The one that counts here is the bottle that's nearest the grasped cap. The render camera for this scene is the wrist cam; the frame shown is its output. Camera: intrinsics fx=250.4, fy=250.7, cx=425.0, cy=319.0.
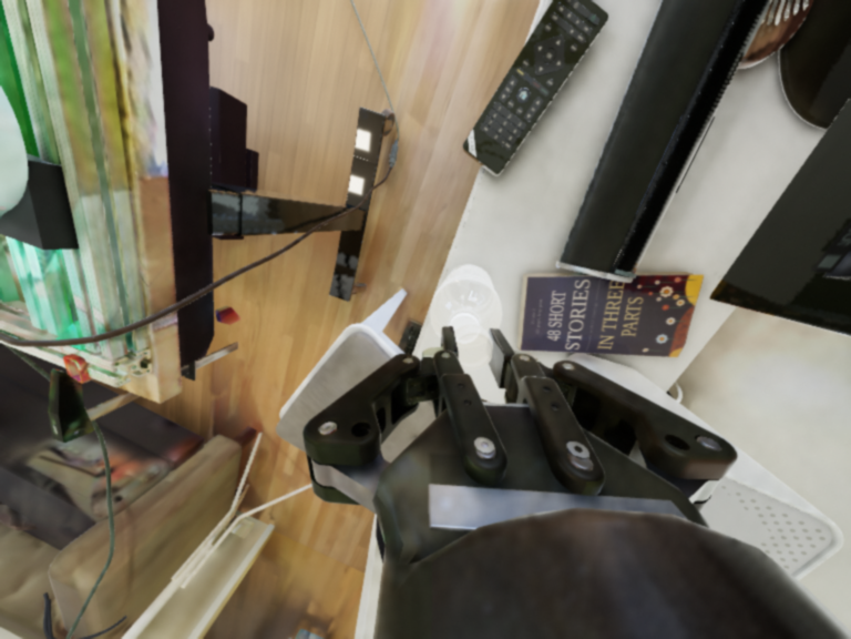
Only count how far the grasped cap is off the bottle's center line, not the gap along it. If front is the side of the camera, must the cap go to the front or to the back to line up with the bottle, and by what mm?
To the front, 3.8 mm.
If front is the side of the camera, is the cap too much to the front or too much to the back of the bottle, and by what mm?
Too much to the back, 3.8 mm.
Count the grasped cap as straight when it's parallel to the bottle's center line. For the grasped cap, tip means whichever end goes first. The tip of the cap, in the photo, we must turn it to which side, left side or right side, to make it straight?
right
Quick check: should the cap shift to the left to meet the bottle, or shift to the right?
It should shift to the left.
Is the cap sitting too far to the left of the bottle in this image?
No
